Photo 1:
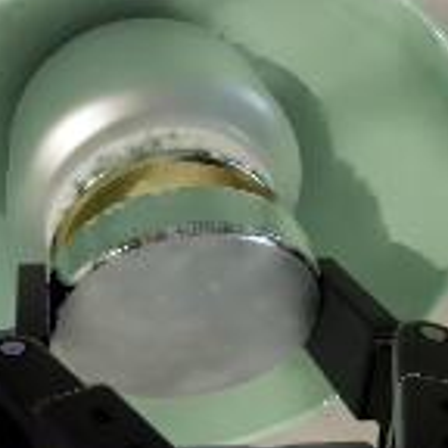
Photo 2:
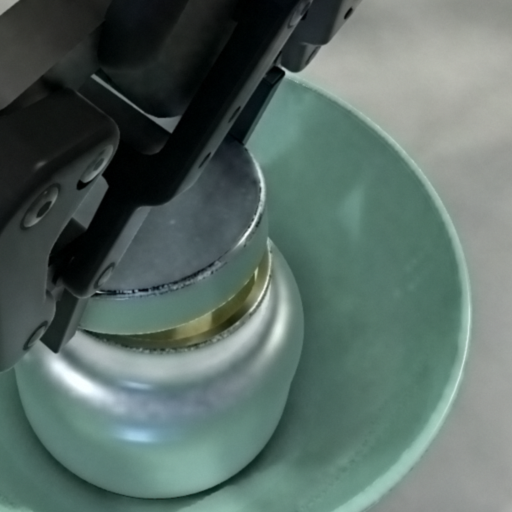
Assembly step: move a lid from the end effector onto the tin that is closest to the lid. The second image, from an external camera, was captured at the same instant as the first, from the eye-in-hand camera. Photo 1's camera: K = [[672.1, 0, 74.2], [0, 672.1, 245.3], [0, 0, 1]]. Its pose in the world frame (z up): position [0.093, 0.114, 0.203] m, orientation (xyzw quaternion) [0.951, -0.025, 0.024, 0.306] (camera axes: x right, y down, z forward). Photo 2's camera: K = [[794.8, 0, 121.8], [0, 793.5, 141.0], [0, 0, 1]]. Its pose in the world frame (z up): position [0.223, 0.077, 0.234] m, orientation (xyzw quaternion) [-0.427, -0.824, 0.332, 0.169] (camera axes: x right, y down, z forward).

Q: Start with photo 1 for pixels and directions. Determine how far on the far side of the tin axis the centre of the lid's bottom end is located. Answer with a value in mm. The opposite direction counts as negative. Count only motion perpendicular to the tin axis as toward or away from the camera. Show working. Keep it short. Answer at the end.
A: Photo 1: leading end at (177, 283), tin at (169, 255)
Photo 2: leading end at (138, 230), tin at (156, 248)
Let g be the gap along the axis, d the offset away from photo 1's camera, and s the offset to the right in photo 1
s ≈ -0.1 mm
In photo 1 it looks 7.3 mm out along the axis: 0.62 g + 0.79 d = 7.3
In photo 2 it looks -4.7 mm across the axis (right is positive): -0.96 d - 0.27 s = -4.7
Solving: g = 5.5 mm, d = 4.9 mm
=> 4.9

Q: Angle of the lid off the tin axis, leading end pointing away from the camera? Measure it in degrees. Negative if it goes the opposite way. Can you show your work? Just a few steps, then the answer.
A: If it were straight, the lid would be seen about 41° from end-on
It's seen about 50° from end-on
Its rear end leans 50 - 41 = 9° further from the camera, so its leading end points nearer to the camera
=> -9

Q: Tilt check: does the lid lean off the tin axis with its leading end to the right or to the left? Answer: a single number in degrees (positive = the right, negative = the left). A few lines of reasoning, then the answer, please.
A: Leading end at (177, 283)
10 mm back along its center line: (184, 315)
If it were straight, that would be at (185, 310)
The difference has a component of 2.8 px to the left
At about 4.32 px/mm, that's 2.8 / 4.32 = 0.6 mm
Its rear end leans asin(0.6 / 10) = 3° that way, so its leading end points to the right
=> 3
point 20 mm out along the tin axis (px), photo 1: (185, 308)
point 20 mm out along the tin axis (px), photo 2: (158, 198)
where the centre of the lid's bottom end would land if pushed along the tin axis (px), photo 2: (138, 243)
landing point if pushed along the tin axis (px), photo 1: (173, 269)
